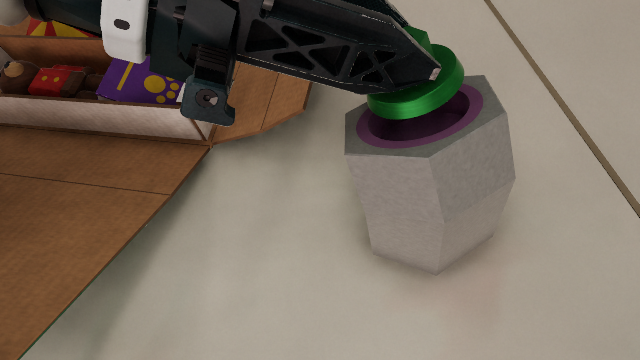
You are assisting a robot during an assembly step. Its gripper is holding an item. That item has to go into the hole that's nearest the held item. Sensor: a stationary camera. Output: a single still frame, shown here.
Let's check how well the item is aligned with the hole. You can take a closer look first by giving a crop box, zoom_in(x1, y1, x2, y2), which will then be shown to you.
zoom_in(320, 20, 490, 190)
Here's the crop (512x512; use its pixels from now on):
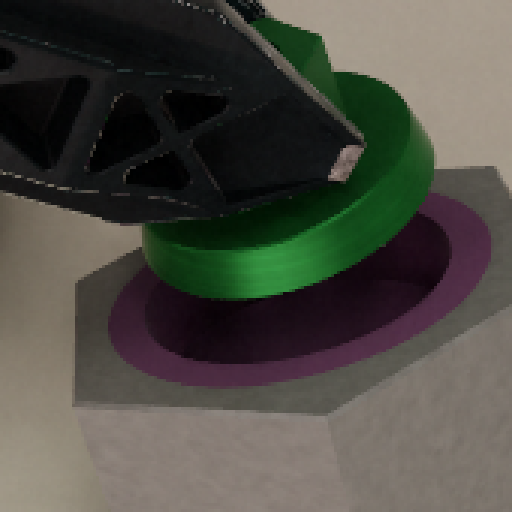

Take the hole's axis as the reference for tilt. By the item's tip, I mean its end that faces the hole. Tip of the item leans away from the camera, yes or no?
Yes

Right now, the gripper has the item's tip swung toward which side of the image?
Right

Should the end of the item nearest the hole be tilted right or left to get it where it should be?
left

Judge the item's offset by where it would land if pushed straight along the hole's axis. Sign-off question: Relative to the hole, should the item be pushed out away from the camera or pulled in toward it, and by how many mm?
In toward the camera, 5 mm

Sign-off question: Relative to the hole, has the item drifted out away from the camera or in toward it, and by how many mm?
Out away from the camera, 5 mm

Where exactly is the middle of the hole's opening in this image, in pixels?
[292, 278]

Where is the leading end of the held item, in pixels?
[283, 198]

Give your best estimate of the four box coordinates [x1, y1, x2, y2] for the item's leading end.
[143, 103, 435, 302]

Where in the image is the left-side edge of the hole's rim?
[143, 318]

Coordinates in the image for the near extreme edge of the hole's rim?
[310, 354]

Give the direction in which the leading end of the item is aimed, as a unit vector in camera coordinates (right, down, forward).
[0.41, 0.64, 0.65]

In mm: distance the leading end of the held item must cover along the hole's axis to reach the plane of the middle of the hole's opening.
10 mm

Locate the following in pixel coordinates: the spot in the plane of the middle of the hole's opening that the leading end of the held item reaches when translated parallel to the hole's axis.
[298, 258]
